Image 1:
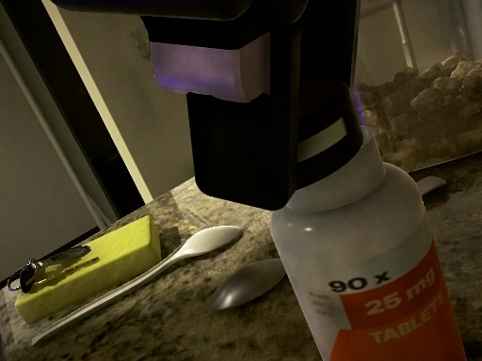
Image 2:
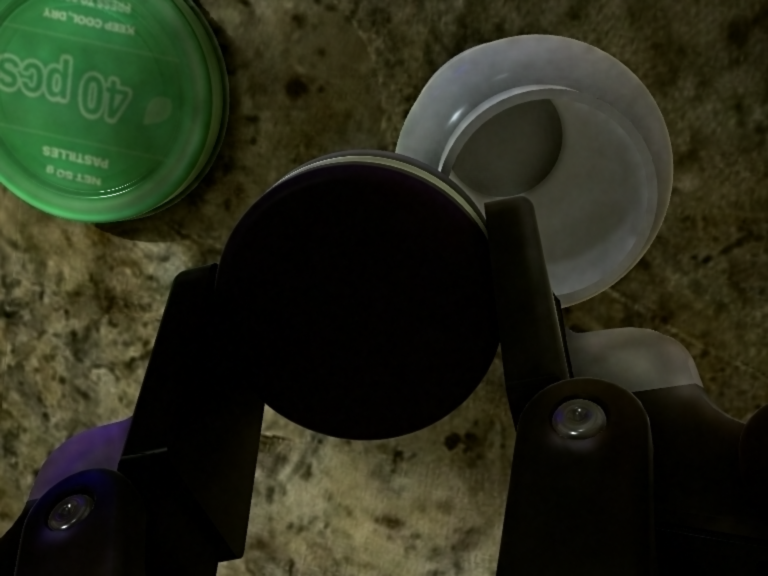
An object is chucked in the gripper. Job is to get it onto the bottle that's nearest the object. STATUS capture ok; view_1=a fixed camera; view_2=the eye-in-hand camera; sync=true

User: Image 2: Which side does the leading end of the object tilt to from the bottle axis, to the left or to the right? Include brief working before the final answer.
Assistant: Leading end at (368, 281)
10 mm back along its center line: (359, 303)
If it were straight, that would be at (361, 300)
The difference has a component of 2.4 px to the left
At about 7.14 px/mm, that's 2.4 / 7.14 = 0.3 mm
Its back end leans asin(0.3 / 10) = 2° that way, so its leading end points to the right
Answer: Right
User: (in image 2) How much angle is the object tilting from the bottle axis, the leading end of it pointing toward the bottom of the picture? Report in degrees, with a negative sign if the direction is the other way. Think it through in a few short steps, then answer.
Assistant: Leading end at (368, 281)
10 mm back along its center line: (359, 303)
If it were straight, that would be at (361, 300)
The difference has a component of 3.1 px toward the bottom of the picture
At about 6.87 px/mm, that's 3.1 / 6.87 = 0.5 mm
Its back end leans asin(0.5 / 10) = 3° that way, so its leading end points toward the top of the picture
Answer: -3
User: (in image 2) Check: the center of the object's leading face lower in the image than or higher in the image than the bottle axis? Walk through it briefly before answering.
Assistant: Leading end at (368, 281), bottle at (545, 200)
Gap along the axis ≈ 9.1 mm
Pushed straight on, it lands at (373, 266)
Its miss has a component of 68.6 px toward the bottom of the picture
Scale that way ≈ 6.18 px/mm
Offset = 68.6 / 6.18 = 11.1 mm
Answer: Lower
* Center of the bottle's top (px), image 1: (320, 147)
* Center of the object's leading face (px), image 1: (287, 159)
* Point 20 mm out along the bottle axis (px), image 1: (299, 88)
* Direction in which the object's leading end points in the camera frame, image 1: [0.36, 0.86, 0.37]
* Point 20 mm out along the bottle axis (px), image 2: (563, 226)
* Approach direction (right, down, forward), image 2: [0.07, -0.27, 0.96]
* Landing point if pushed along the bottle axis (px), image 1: (298, 189)
